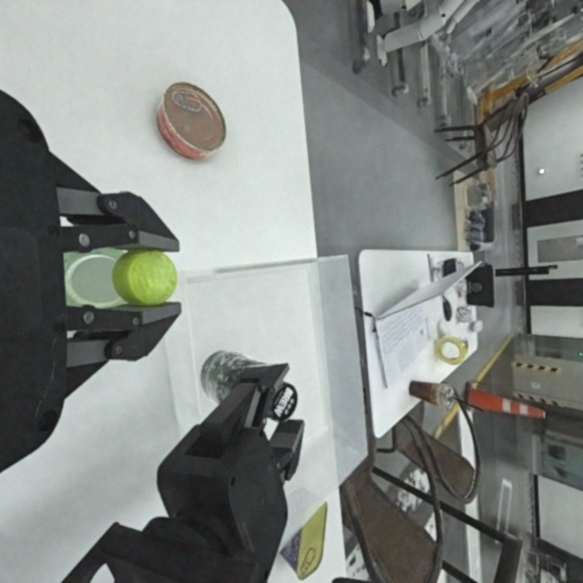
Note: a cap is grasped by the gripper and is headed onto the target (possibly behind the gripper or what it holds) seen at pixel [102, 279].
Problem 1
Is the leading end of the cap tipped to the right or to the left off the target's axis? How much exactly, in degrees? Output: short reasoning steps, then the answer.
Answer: Leading end at (141, 277)
10 mm back along its center line: (153, 277)
If it were straight, that would be at (146, 276)
The difference has a component of 7.4 px to the right
At about 2.1 px/mm, that's 7.4 / 2.1 = 3.5 mm
Its back end leans asin(3.5 / 10) = 20° that way, so its leading end points to the left
=> 20° left
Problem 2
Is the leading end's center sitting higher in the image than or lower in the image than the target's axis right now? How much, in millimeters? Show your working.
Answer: Leading end at (141, 277), target at (102, 279)
Gap along the axis ≈ 18.2 mm
Pushed straight on, it lands at (133, 279)
Its miss has a component of 1.8 px toward the top of the picture
Scale that way ≈ 1.72 px/mm
Offset = 1.8 / 1.72 = 1.0 mm
=> 1.0 mm higher
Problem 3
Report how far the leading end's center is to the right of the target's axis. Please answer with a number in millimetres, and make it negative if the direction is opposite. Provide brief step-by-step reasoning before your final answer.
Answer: Leading end at (141, 277), target at (102, 279)
Gap along the axis ≈ 18.2 mm
Pushed straight on, it lands at (133, 279)
Its miss has a component of 31.7 px to the right
Scale that way ≈ 2.05 px/mm
Offset = 31.7 / 2.05 = 15.5 mm
=> 15.5
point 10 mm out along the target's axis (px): (104, 278)
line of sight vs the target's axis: 7°
